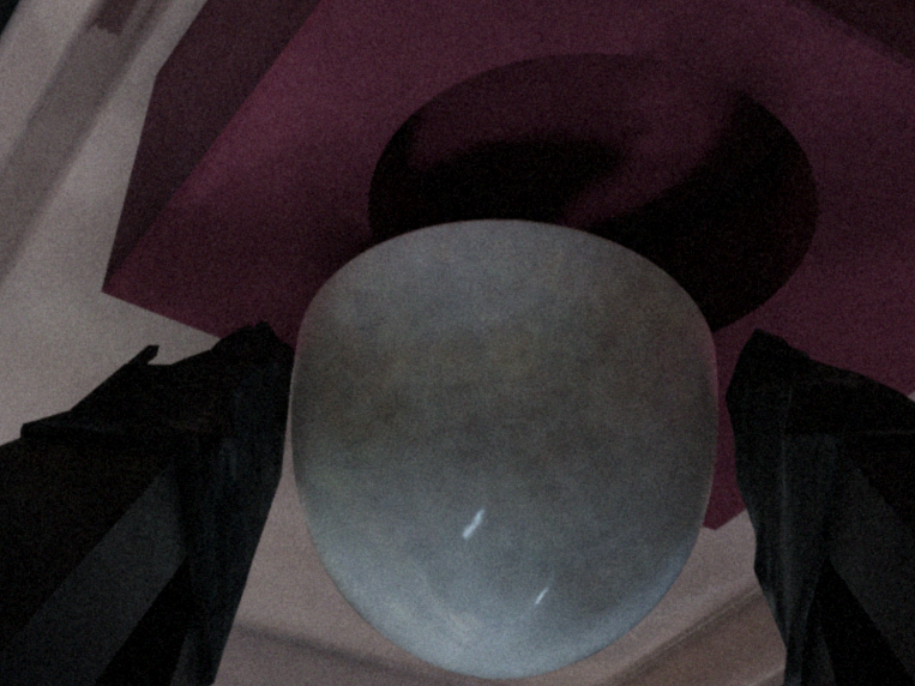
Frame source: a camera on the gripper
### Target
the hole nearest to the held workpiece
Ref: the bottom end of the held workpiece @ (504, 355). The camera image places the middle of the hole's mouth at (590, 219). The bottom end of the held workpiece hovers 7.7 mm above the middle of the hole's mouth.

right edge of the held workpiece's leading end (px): (714, 358)
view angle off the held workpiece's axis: 51°
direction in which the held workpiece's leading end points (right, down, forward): [0.02, -0.69, 0.72]
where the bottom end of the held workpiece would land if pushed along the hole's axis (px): (507, 290)

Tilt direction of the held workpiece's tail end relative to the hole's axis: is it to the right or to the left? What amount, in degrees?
0°

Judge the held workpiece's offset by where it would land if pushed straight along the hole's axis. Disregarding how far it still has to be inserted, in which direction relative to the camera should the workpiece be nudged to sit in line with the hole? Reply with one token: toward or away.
toward

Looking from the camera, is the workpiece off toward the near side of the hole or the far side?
Far side

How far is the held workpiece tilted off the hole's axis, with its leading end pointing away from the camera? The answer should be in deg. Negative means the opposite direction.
2
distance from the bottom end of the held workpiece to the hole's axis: 12.9 mm
